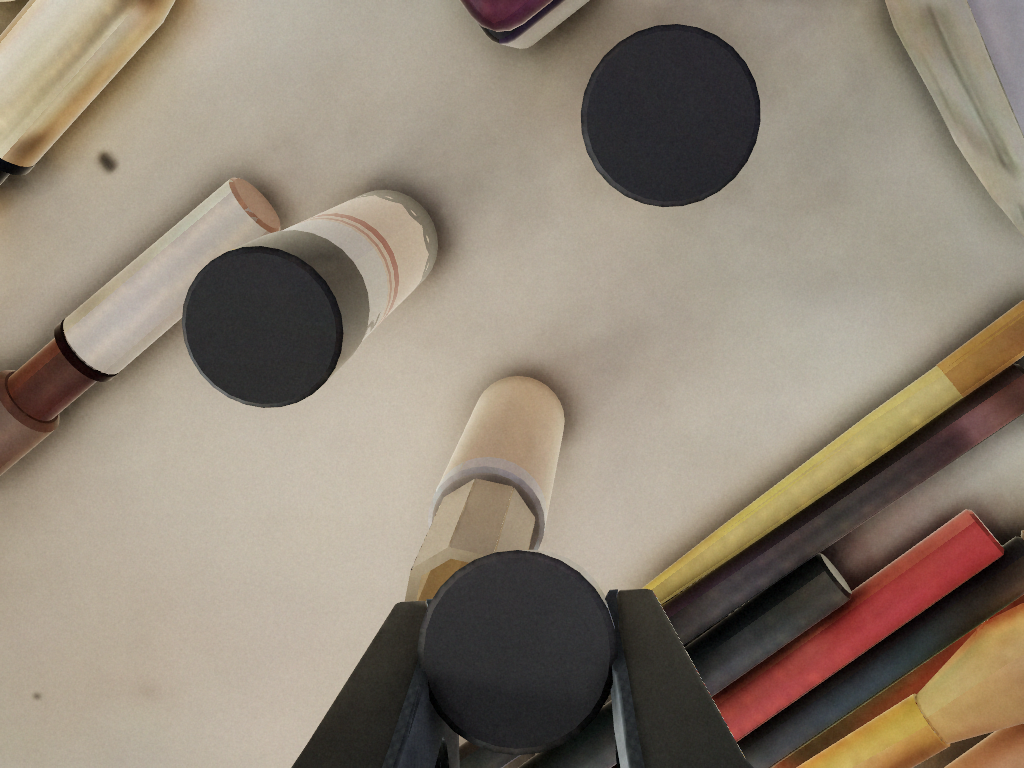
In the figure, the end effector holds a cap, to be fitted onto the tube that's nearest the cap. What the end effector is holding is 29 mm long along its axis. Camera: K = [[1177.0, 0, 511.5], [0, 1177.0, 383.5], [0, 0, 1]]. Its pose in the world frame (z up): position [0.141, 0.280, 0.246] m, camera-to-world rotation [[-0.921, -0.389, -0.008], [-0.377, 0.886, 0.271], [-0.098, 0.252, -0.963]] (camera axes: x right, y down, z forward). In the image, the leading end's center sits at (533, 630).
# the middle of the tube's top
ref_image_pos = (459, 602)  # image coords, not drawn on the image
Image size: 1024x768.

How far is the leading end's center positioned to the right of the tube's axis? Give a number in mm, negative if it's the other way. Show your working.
Leading end at (533, 630), tube at (459, 602)
Gap along the axis ≈ 4.8 mm
Pushed straight on, it lands at (536, 612)
Its miss has a component of 76.9 px right
Scale that way ≈ 8.31 px/mm
Offset = 76.9 / 8.31 = 9.3 mm
So: 9.3
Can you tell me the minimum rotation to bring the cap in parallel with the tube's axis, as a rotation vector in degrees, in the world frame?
[-21, -8, 0]
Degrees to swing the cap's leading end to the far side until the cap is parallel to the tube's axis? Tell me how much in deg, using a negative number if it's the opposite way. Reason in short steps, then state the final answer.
Leading end at (533, 630)
20 mm back along its center line: (522, 644)
If it were straight, that would be at (517, 721)
The difference has a component of 68.3 px to the near side
At about 9.0 px/mm, that's 68.3 / 9.0 = 7.6 mm
Its back end leans asin(7.6 / 20) = 22° that way, so its leading end points to the far side
So: -22
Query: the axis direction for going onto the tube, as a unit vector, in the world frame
[0.00, 0.00, -1.00]
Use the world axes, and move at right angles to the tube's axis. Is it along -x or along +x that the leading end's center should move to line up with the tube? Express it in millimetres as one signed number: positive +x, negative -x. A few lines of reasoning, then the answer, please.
Move right ≈ -9.3 mm, along [-0.99, -0.16, 0.00]
Move to the far side ≈ 1.2 mm, along [-0.16, 0.99, 0.00]
x: -9.3 × -0.99 + 1.2 × -0.16 = 9.0 mm
So: 9.0
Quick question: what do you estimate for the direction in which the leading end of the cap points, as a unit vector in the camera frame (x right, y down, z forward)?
[0.07, 0.14, 0.99]
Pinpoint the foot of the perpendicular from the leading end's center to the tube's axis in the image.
(454, 619)
